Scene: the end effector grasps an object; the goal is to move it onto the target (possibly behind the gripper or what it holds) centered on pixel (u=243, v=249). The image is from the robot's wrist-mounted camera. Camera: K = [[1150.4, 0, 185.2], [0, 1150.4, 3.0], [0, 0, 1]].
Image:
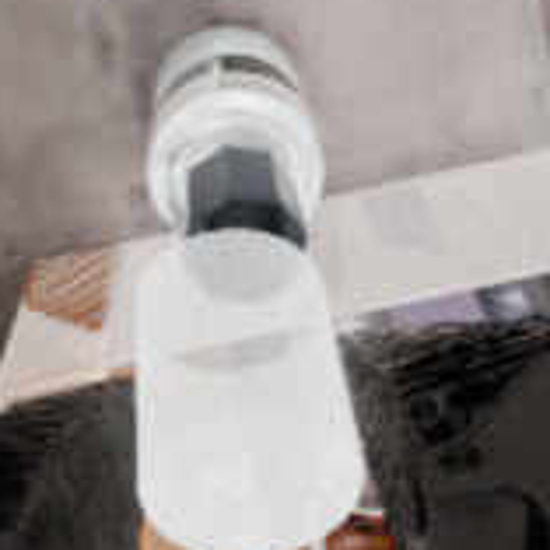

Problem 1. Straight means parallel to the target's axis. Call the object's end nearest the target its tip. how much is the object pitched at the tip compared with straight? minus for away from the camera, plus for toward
+15°
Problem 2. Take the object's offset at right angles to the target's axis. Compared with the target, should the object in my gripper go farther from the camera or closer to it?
It should go farther from the camera.
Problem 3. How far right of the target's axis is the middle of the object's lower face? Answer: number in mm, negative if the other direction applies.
-3.5
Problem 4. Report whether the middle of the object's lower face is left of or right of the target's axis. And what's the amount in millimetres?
3.5 mm left
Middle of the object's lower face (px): (229, 303)
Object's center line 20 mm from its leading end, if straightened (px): (234, 372)
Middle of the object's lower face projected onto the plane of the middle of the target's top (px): (221, 197)
